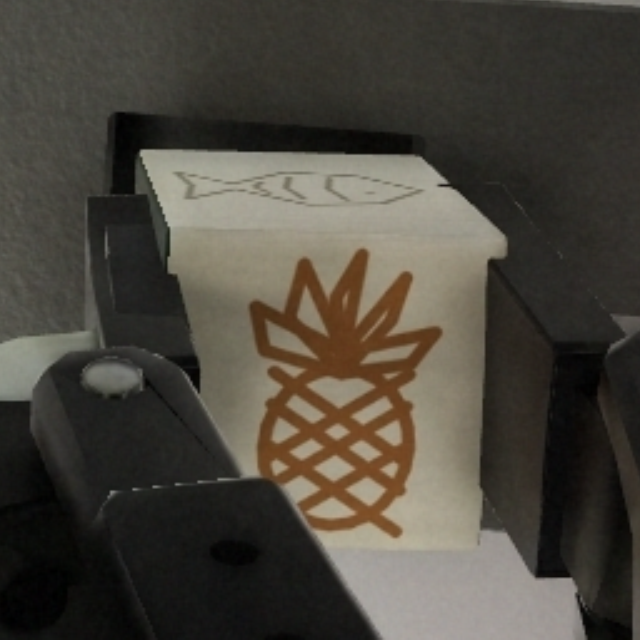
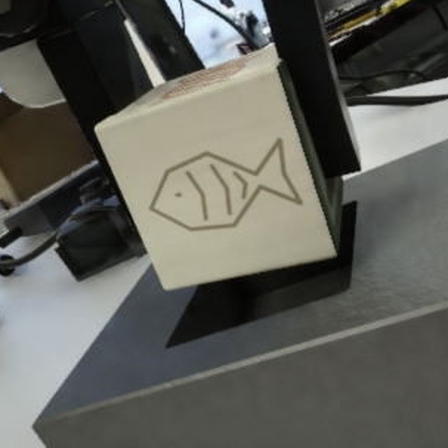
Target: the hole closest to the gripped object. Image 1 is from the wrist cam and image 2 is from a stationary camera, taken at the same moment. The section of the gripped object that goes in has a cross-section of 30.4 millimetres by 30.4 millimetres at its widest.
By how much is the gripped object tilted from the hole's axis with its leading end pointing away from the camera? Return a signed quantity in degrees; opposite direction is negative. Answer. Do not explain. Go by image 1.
-1.5
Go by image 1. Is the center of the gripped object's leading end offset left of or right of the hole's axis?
right
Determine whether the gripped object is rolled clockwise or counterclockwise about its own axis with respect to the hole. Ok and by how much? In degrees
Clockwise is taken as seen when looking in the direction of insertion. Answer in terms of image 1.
counterclockwise, 1.3 deg
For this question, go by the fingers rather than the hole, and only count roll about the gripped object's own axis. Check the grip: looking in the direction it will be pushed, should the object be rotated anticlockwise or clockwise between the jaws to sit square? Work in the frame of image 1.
It should be rotated anticlockwise between the jaws.
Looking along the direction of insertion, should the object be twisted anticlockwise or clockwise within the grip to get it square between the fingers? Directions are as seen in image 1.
anticlockwise
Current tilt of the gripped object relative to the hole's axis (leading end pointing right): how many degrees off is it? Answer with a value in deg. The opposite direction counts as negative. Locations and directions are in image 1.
-9.1
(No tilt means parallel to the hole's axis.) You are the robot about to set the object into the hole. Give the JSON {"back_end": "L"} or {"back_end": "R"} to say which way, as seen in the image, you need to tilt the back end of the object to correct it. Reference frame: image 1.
{"back_end": "L"}
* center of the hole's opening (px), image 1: (253, 275)
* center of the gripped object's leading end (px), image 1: (270, 288)
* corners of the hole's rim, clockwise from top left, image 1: (107, 110), (427, 135), (396, 437), (88, 407)
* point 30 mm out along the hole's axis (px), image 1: (253, 364)
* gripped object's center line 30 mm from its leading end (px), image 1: (328, 390)
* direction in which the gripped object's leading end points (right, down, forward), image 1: [-0.04, -0.20, 0.98]
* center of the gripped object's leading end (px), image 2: (262, 234)
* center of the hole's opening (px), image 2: (269, 267)
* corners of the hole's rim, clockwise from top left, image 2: (215, 253), (357, 199), (350, 290), (163, 349)
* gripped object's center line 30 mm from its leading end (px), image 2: (207, 79)
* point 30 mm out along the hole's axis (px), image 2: (192, 127)
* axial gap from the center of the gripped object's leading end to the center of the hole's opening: 6.5 mm
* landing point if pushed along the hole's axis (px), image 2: (278, 263)
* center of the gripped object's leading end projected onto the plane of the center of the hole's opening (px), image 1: (270, 271)
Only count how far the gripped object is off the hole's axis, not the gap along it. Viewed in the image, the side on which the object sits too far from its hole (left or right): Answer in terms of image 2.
Right
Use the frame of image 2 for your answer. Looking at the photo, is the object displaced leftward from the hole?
No
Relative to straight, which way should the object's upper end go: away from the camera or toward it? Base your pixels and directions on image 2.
Its upper end should go away from the camera.
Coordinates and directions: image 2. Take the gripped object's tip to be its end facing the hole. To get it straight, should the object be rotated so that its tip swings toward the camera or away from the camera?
Toward the camera
